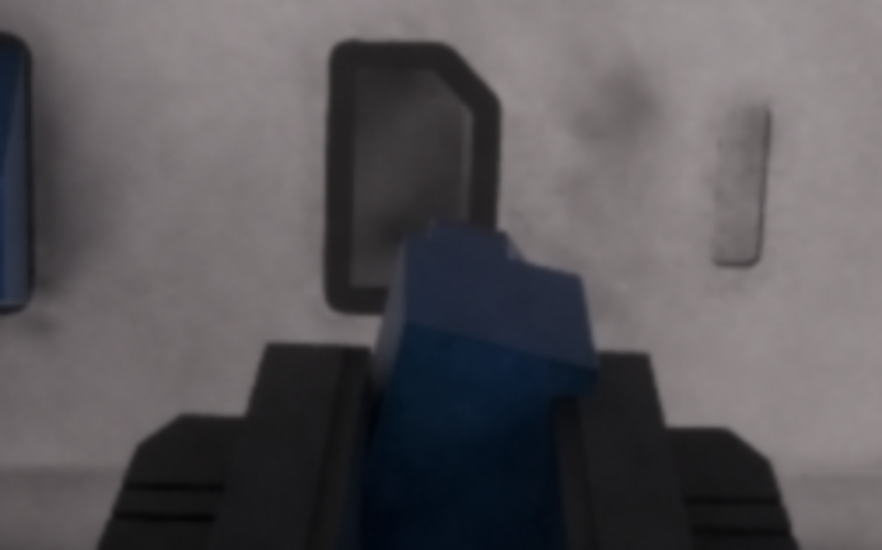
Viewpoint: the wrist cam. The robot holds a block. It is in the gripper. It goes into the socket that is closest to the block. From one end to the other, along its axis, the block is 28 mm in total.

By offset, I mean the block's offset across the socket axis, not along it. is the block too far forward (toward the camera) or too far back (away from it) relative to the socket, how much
too far back, 3.9 mm
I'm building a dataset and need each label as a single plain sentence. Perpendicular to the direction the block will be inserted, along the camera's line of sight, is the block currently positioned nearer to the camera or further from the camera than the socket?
It is positioned further from the camera.
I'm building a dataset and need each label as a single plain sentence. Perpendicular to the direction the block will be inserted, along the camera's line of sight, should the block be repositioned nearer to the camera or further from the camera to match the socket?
It should be repositioned nearer to the camera.
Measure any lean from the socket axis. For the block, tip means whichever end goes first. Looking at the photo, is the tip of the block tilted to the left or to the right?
To the right.
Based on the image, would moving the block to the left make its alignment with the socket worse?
No
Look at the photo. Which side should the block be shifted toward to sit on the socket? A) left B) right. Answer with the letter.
A
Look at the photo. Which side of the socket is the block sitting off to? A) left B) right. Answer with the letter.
B
